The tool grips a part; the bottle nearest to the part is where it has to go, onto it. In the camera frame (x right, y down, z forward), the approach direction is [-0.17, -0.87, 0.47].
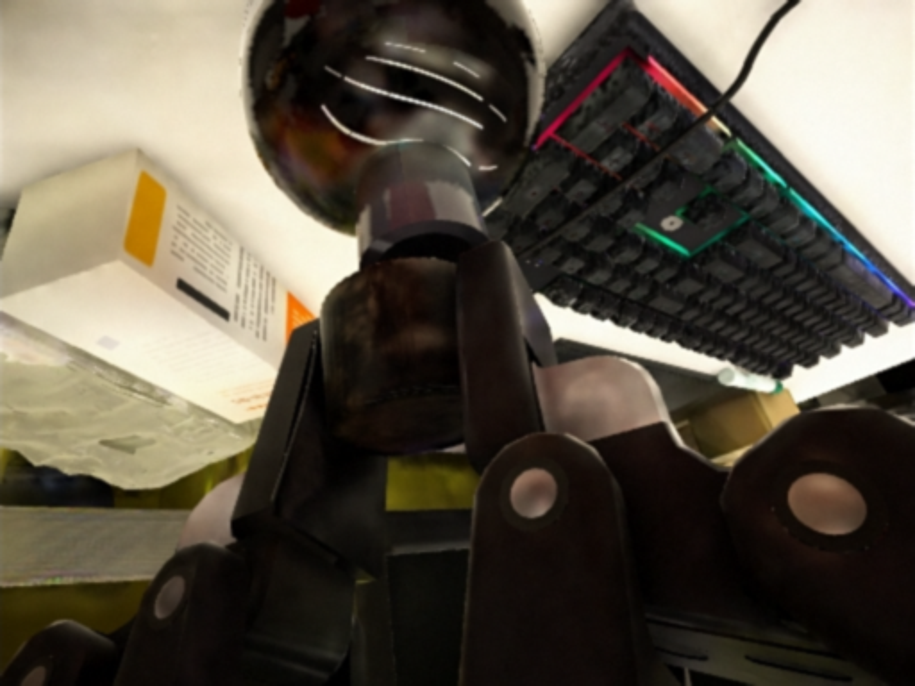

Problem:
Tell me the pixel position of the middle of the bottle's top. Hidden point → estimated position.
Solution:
(427, 267)
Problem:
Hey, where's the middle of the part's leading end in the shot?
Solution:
(405, 310)
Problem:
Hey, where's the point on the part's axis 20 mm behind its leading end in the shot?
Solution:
(422, 425)
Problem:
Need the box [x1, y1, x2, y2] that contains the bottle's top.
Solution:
[358, 219, 493, 305]
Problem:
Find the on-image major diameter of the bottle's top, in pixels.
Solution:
136 px
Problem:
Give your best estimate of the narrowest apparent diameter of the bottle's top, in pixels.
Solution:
83 px
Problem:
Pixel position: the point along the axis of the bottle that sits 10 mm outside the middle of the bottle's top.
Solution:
(436, 318)
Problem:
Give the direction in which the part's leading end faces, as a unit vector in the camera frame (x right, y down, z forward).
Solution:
[-0.17, -0.86, 0.48]
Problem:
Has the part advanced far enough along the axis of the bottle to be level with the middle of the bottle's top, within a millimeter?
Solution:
No
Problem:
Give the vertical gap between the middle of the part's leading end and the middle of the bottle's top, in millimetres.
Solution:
5.9 mm
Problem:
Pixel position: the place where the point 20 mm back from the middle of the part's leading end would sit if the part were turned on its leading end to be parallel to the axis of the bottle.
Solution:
(422, 426)
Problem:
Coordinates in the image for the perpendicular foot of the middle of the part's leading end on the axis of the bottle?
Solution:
(432, 296)
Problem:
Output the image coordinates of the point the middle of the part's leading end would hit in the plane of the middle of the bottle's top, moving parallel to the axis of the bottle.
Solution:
(400, 280)
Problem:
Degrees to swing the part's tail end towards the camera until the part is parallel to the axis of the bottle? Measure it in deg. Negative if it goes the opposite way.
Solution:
-1
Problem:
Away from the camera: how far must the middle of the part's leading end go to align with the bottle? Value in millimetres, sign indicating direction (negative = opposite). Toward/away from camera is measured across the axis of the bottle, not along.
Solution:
-2.6
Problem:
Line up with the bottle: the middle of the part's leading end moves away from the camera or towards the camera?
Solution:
Towards
